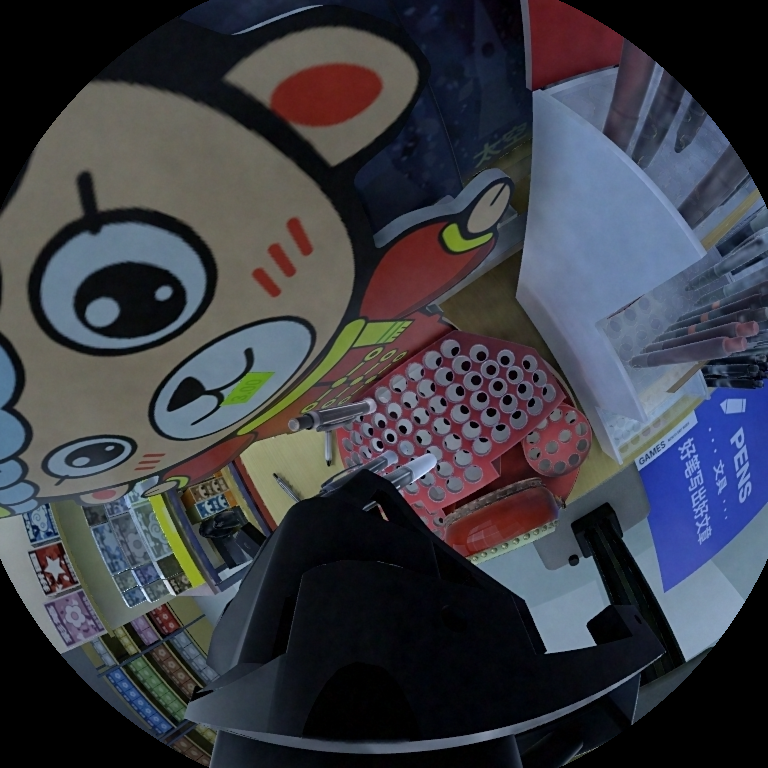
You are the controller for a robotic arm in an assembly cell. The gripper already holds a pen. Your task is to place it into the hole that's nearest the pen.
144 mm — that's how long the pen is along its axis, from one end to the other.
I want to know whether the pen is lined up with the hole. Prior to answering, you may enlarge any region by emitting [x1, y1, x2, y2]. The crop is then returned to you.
[390, 410, 490, 510]
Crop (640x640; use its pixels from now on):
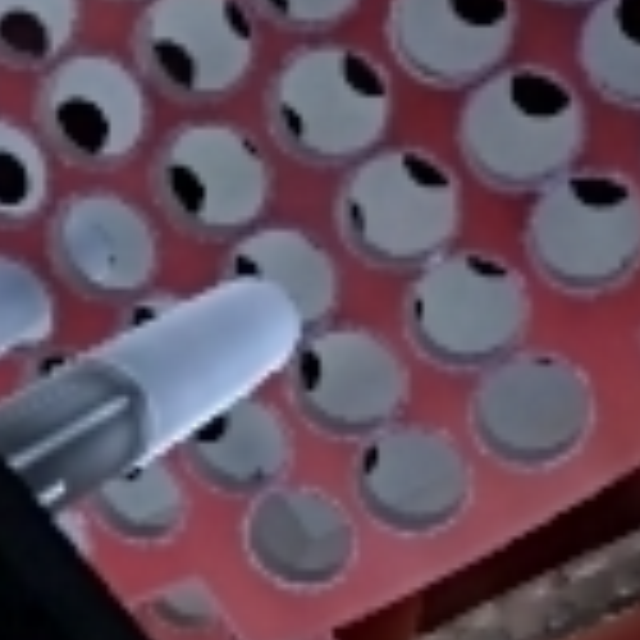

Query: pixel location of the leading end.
(288, 302)

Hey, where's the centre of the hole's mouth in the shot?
(279, 281)

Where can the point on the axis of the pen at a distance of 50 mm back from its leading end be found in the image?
(125, 401)

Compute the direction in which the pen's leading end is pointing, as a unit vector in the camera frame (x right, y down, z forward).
[0.44, 0.06, 0.89]

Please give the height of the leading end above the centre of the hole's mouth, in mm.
9 mm

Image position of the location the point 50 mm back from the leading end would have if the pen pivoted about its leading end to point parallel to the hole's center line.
(166, 465)

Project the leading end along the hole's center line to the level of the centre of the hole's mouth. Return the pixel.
(305, 280)

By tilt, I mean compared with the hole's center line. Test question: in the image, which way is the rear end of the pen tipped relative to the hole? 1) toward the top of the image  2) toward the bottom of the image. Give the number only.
1

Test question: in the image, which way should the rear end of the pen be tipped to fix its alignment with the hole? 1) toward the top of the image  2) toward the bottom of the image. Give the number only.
2

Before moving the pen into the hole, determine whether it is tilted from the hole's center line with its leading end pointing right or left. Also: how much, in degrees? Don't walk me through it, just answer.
right, 5 degrees

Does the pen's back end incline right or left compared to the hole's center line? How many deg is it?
left, 5 degrees
